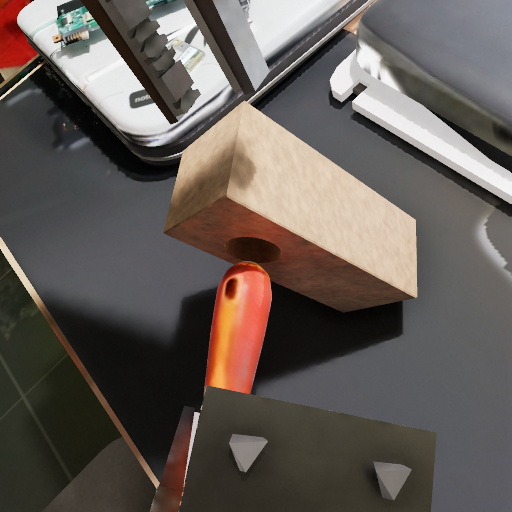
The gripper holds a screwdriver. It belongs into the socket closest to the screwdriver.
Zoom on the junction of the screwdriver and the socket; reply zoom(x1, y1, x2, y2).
zoom(140, 220, 350, 430)
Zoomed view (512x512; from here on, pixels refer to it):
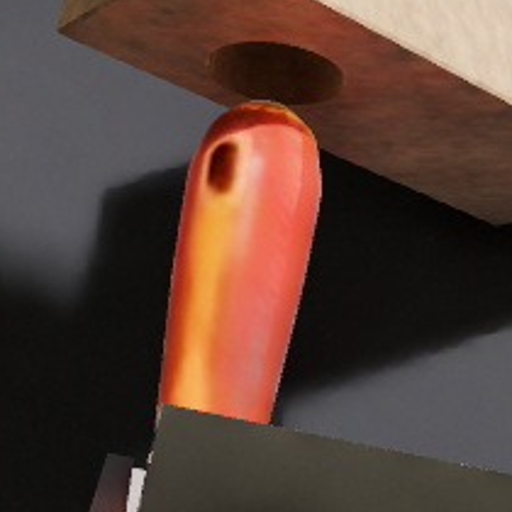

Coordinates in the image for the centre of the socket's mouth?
[275, 74]

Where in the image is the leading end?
[267, 110]

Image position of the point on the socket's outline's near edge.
[280, 43]

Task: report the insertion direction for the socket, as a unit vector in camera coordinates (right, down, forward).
[0.13, -0.90, 0.42]

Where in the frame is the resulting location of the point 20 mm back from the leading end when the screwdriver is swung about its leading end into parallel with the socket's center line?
[249, 229]

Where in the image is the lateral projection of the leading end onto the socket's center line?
[271, 99]

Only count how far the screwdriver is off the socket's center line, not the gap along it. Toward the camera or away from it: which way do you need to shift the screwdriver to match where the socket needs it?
Toward

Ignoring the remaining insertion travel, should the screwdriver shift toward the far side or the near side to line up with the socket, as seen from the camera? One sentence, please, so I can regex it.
It should shift toward the near side.

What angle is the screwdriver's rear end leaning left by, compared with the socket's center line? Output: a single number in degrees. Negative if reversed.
1
